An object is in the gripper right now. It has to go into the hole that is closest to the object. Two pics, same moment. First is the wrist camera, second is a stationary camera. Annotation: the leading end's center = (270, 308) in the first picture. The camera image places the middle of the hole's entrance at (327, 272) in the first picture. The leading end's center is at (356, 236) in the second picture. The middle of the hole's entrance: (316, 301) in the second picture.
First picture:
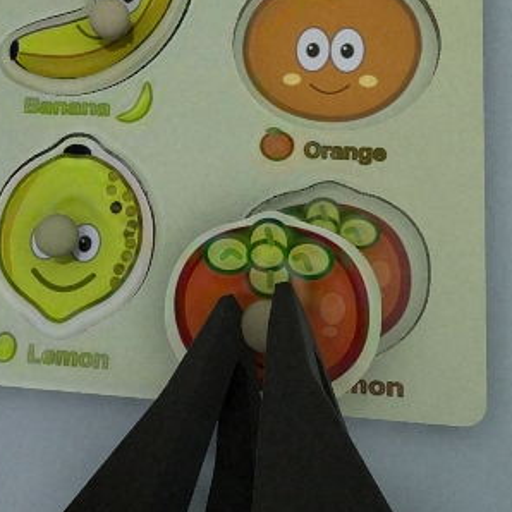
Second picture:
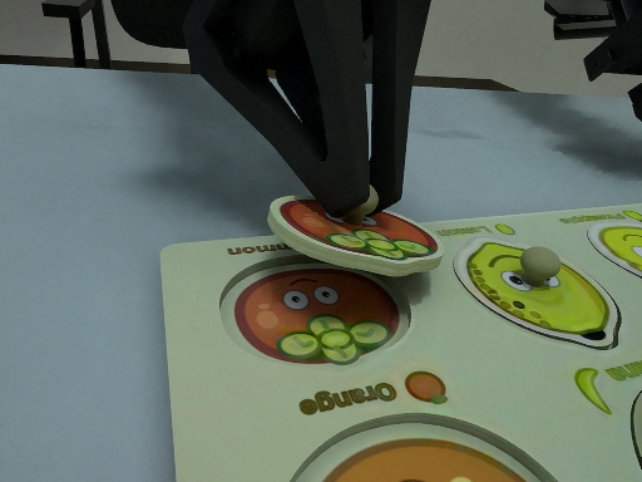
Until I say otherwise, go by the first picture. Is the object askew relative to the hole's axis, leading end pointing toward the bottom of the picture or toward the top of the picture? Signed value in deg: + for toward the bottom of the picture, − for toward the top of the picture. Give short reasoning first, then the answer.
Leading end at (270, 308)
10 mm back along its center line: (260, 313)
If it were straight, that would be at (269, 308)
The difference has a component of 4.7 px toward the bottom of the picture
At about 4.41 px/mm, that's 4.7 / 4.41 = 1.1 mm
Its rear end leans asin(1.1 / 10) = 6° that way, so its leading end points toward the top of the picture
Final answer: -6
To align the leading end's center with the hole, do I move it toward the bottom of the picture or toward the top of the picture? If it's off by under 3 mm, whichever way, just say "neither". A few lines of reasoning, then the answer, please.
Leading end at (270, 308), hole at (327, 272)
Gap along the axis ≈ 13.9 mm
Pushed straight in, it lands at (271, 307)
Its miss has a component of 34.9 px toward the bottom of the picture
Scale that way ≈ 3.75 px/mm
Offset = 34.9 / 3.75 = 9.3 mm
Final answer: up
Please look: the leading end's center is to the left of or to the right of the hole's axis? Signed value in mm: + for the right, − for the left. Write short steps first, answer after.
Leading end at (270, 308), hole at (327, 272)
Gap along the axis ≈ 13.9 mm
Pushed straight in, it lands at (271, 307)
Its miss has a component of 56.2 px to the left
Scale that way ≈ 3.73 px/mm
Offset = 56.2 / 3.73 = 15.1 mm
Final answer: -15.1
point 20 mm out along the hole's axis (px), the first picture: (332, 268)
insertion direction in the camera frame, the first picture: [0.10, 0.19, 0.98]
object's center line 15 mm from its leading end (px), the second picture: (370, 188)
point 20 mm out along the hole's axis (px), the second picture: (324, 242)
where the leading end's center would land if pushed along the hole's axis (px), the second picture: (349, 273)
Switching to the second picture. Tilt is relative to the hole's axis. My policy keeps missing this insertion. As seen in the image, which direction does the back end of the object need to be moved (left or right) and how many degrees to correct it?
Left, 7 degrees
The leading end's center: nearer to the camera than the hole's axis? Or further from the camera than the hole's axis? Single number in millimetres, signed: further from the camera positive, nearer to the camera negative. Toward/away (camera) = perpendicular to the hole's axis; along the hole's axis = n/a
15.6
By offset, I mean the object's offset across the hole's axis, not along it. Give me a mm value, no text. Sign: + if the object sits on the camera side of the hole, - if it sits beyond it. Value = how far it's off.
-15.6
